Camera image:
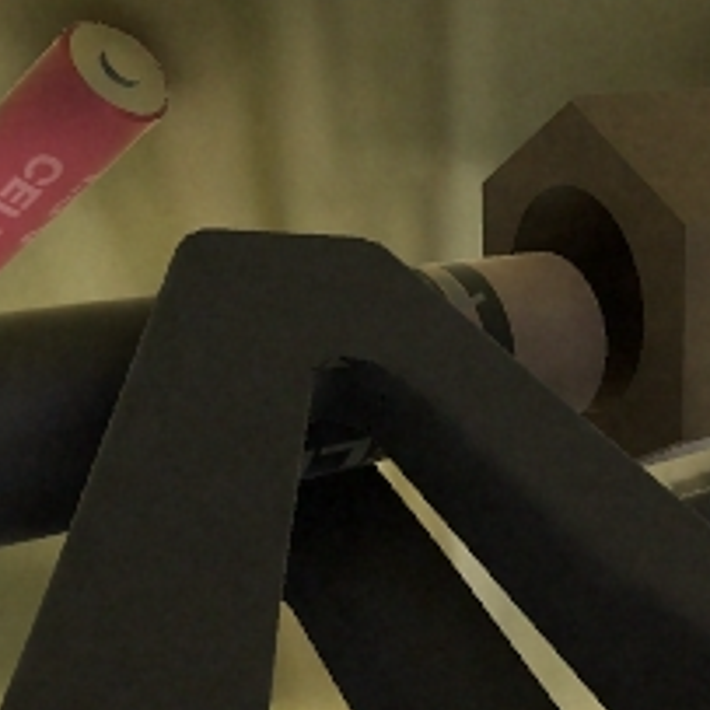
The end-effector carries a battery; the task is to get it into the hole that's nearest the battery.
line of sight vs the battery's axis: 50 degrees
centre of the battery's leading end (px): (563, 333)

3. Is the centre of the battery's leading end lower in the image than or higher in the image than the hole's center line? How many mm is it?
3 mm lower
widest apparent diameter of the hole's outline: 230 px
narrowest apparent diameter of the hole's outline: 129 px
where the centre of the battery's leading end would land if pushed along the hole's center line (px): (575, 331)

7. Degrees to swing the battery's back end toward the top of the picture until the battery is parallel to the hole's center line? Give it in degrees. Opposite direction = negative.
-1
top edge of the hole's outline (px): (551, 186)
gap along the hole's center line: 1 mm
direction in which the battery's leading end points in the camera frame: [0.79, -0.11, 0.61]

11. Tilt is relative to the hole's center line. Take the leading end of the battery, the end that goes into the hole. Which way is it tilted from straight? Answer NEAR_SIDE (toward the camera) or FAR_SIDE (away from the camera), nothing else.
FAR_SIDE

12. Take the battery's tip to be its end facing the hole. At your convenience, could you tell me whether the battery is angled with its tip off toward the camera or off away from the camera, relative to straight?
Away
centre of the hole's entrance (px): (571, 299)
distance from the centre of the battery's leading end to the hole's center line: 3 mm
